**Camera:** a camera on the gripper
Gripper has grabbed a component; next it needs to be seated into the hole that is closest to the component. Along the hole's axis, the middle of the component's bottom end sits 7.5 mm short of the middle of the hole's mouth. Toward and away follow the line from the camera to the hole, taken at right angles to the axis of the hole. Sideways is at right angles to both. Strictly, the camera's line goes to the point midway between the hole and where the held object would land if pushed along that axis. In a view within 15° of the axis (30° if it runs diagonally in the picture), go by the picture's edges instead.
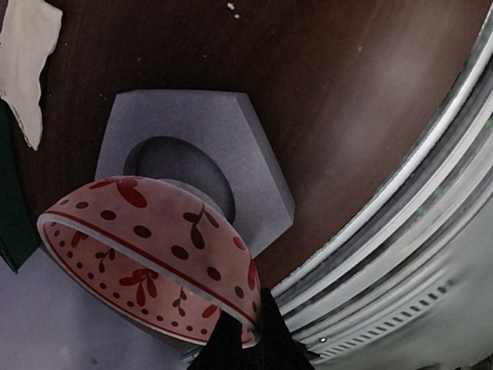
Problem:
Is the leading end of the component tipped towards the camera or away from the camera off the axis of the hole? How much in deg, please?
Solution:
8 degrees towards
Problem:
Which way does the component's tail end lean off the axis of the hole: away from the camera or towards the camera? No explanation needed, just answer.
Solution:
away
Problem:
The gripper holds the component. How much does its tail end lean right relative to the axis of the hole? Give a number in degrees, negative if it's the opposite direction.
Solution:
8
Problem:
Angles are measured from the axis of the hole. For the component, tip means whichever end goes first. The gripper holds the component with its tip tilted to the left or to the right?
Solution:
The tip is tilted to the left.
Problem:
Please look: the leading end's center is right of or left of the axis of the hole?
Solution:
right
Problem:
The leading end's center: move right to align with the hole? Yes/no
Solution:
no
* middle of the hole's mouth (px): (172,199)
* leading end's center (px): (182,217)
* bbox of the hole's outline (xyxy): [122, 136, 235, 249]
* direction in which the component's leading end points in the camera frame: [0.22, -0.62, 0.75]
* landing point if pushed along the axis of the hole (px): (187,210)
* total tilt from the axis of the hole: 12 degrees
